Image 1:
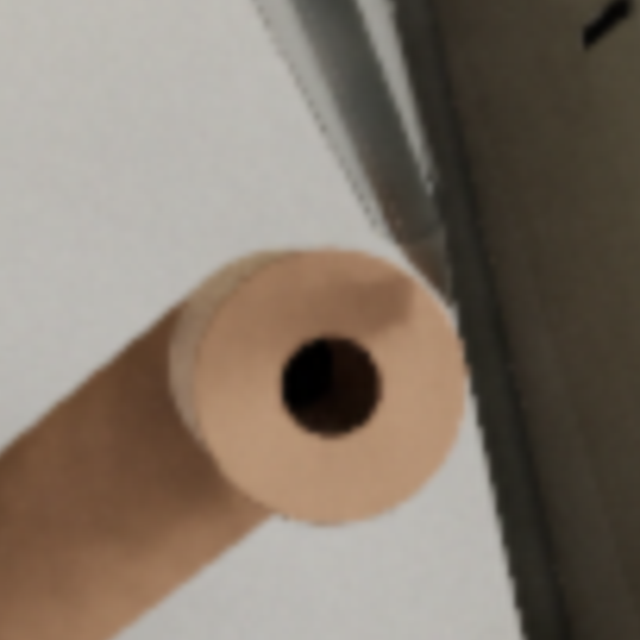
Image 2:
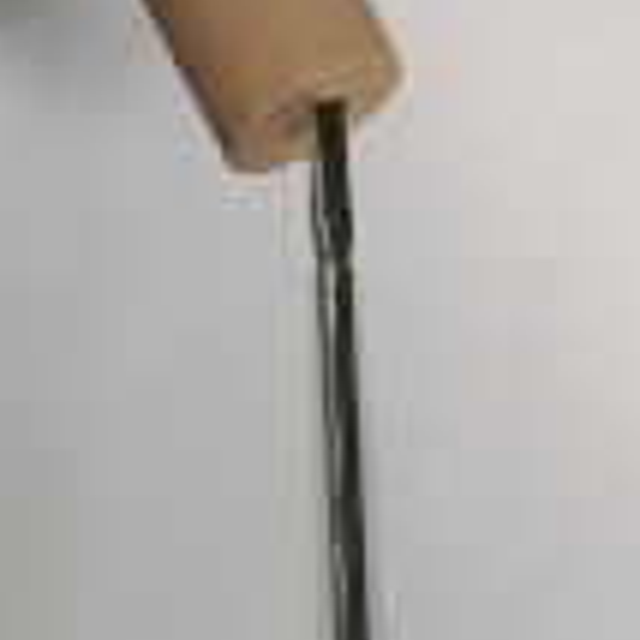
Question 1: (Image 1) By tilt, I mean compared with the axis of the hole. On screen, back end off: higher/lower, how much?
Higher, 19.5°

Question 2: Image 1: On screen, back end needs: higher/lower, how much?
Lower, 19.5°

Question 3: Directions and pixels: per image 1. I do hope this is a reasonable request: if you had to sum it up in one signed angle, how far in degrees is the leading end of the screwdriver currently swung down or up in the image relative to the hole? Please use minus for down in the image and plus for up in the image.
-19.5°

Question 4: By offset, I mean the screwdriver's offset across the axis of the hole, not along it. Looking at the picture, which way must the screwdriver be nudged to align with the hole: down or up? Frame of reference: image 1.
Down

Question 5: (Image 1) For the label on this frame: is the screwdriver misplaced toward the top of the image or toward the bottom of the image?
Top

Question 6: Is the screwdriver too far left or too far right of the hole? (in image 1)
right

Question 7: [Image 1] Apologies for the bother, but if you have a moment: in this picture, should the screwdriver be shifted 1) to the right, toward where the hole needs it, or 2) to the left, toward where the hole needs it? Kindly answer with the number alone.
2

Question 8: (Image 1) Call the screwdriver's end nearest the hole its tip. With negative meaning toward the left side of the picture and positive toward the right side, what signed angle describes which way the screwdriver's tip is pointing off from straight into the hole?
+15.0°
